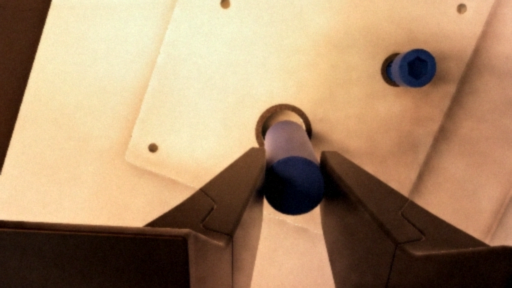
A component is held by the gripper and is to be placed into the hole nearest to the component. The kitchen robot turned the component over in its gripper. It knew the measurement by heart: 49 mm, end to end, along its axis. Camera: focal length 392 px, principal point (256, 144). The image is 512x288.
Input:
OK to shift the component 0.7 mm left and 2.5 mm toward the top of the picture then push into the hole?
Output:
Not yet. Tilt the component's back end 6° toward the top of the picture, pivoting on its leading end. Then make that move, and slide it straight in.
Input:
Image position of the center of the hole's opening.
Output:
(283, 132)
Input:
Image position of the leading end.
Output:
(286, 140)
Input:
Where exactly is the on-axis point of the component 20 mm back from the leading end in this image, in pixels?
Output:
(289, 155)
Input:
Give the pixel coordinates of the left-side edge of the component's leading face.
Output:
(264, 140)
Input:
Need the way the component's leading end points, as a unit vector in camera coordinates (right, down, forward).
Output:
[0.03, -0.24, 0.97]
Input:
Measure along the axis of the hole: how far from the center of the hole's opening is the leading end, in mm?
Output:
Unclear when looking along the axis: probably 0 to 16 mm. A look from the side would help.
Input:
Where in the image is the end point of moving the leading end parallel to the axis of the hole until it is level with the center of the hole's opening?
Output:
(285, 138)
